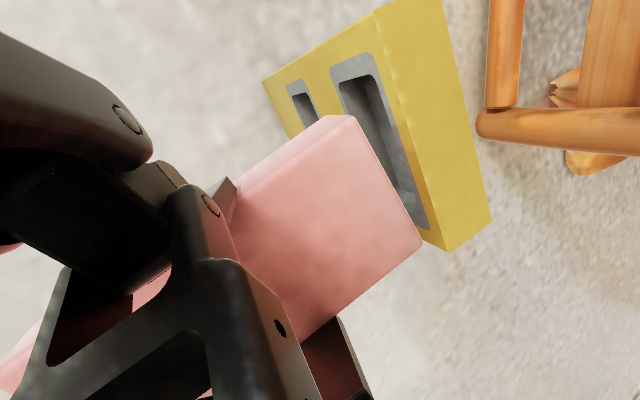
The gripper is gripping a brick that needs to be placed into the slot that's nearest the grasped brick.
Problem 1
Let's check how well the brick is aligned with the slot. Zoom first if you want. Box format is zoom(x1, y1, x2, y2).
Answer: zoom(190, 0, 570, 380)
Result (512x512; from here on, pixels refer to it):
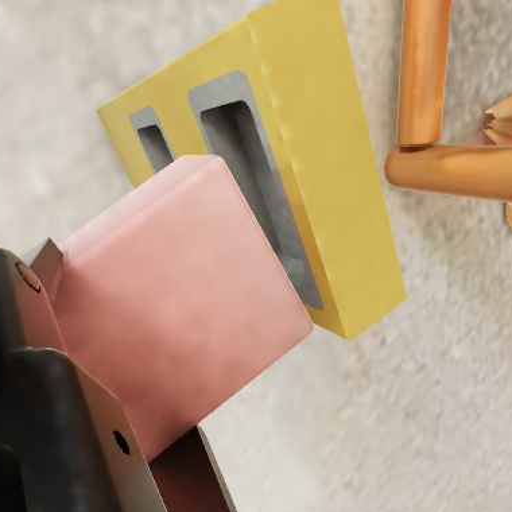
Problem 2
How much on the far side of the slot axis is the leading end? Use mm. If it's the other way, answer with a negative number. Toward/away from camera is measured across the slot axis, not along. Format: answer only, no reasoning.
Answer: -13
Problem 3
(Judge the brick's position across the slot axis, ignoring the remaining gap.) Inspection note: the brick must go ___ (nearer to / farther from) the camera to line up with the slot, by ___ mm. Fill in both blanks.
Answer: Farther from, 13 mm
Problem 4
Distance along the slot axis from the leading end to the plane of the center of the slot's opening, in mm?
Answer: 14 mm
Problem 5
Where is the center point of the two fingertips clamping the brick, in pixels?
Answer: [98, 359]
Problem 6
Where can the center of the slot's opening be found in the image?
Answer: [254, 201]
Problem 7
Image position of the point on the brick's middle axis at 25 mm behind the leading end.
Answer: [184, 292]
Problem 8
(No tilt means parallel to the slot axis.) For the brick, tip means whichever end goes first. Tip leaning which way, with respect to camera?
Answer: Toward the camera.
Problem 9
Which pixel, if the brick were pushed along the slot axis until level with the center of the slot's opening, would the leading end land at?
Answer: [289, 217]
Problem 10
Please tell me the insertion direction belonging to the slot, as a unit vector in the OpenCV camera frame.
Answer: [0.83, -0.51, 0.23]
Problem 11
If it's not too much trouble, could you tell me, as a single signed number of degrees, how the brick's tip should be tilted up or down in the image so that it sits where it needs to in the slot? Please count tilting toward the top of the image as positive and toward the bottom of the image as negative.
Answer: -5°
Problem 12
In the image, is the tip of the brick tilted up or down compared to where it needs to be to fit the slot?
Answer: up
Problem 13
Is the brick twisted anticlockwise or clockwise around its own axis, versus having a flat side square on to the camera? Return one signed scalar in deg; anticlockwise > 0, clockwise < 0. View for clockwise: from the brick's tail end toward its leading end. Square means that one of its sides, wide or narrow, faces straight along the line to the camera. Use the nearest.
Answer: -27
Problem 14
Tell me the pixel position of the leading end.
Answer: [253, 240]
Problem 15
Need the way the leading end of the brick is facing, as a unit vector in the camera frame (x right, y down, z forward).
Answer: [0.80, -0.60, 0.10]
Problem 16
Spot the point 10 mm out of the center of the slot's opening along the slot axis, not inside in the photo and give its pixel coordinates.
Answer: [230, 215]
